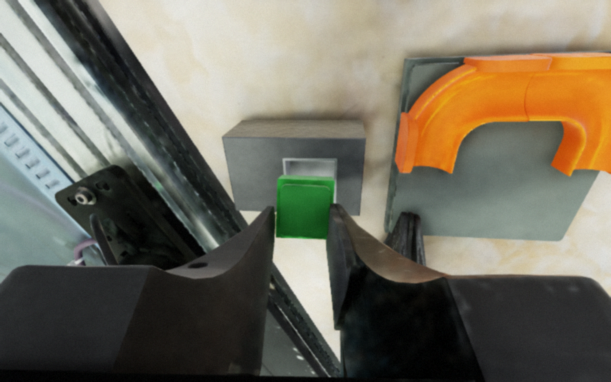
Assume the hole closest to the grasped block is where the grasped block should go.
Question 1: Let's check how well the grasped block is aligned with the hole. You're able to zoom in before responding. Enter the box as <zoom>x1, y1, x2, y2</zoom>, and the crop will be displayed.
<zoom>240, 140, 360, 260</zoom>
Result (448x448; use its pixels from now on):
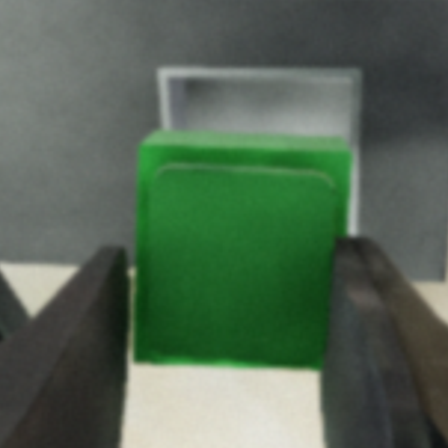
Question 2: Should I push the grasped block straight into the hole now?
No. Swing the grasped block's rear end 2 degrees left and 21 degrees away from the camera, pivoting on its leading end. Turn it 3 degrees counterclockwise, as seen from its rear end. Shift the grasped block 0.003 m toward the camera. Then push it straight in.
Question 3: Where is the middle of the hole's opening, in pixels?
[260, 164]
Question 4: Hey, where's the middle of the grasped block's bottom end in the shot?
[244, 231]
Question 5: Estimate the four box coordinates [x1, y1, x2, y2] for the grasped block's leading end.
[148, 126, 343, 332]
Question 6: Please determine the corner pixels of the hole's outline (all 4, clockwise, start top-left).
[166, 74], [352, 77], [348, 247], [179, 240]
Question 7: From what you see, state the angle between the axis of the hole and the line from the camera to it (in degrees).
29 degrees
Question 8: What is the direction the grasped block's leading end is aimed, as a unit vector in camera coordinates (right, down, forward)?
[0.01, -0.16, 0.99]
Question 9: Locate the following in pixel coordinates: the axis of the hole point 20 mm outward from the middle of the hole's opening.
[246, 224]
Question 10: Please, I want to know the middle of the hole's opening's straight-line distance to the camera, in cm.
17.2 cm
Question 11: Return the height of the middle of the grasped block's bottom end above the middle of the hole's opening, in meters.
0.017 m
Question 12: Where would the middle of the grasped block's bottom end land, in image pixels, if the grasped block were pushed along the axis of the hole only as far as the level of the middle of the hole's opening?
[256, 178]
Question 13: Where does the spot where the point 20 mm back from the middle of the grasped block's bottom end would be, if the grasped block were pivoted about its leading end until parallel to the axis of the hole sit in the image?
[226, 306]
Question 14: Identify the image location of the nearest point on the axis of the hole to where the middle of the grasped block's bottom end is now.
[248, 215]
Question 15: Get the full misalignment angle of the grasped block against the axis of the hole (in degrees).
21 degrees
